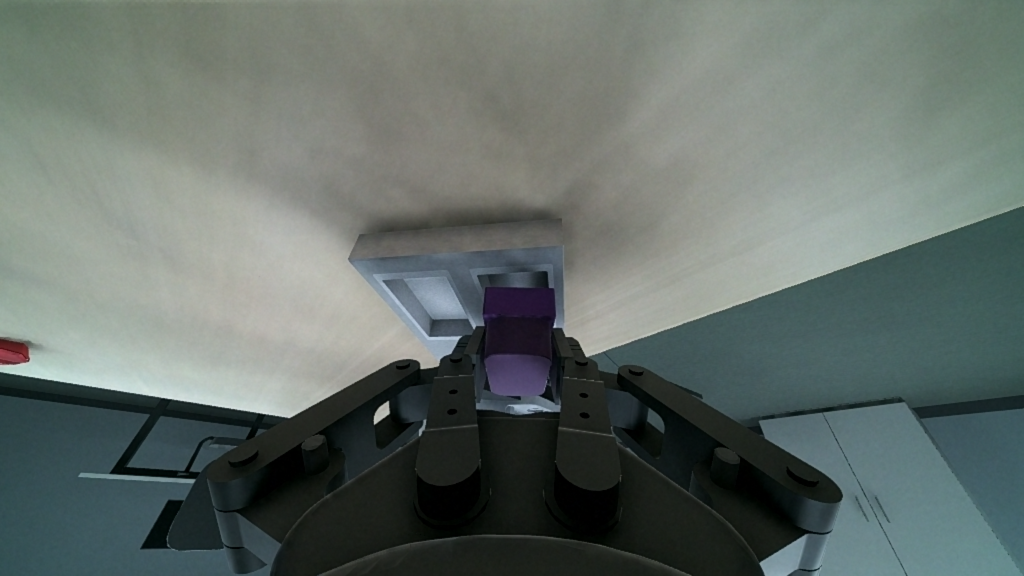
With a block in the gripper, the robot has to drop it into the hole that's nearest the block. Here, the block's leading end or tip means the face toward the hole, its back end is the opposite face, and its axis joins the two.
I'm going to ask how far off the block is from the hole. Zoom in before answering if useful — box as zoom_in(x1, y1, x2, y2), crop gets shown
zoom_in(360, 200, 570, 410)
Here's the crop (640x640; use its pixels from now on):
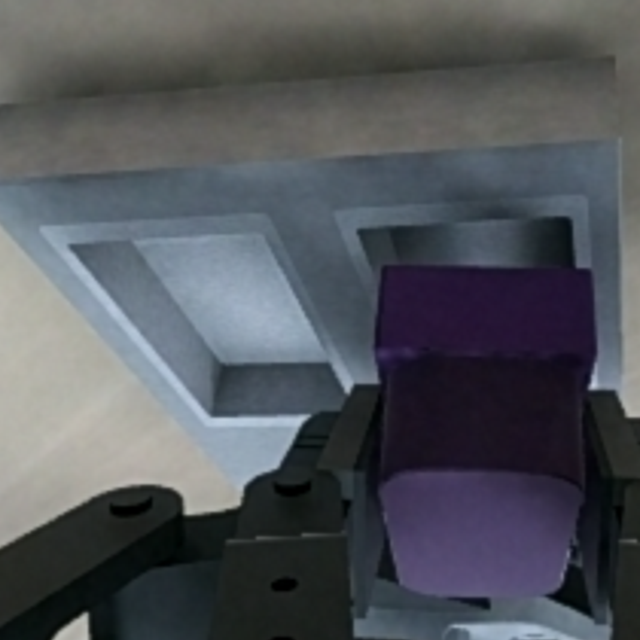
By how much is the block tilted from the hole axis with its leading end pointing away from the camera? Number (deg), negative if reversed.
0
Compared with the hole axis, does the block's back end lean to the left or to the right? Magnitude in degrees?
Right, 1°
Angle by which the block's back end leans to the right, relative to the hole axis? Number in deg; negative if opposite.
+1
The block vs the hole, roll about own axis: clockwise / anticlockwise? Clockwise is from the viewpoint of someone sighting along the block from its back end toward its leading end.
Clockwise
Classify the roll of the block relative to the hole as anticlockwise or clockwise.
Clockwise
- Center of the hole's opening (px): [487, 331]
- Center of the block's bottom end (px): [483, 365]
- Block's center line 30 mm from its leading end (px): [480, 533]
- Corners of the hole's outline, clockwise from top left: [355, 227], [571, 216], [587, 409], [427, 413]
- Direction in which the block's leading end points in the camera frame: [0.03, -0.82, 0.57]
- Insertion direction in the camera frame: [0.05, -0.82, 0.58]
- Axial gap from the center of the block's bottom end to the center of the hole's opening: 8 mm
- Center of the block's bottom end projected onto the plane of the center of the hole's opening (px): [485, 326]
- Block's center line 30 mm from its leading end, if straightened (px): [477, 532]
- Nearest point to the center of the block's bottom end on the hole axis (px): [485, 370]
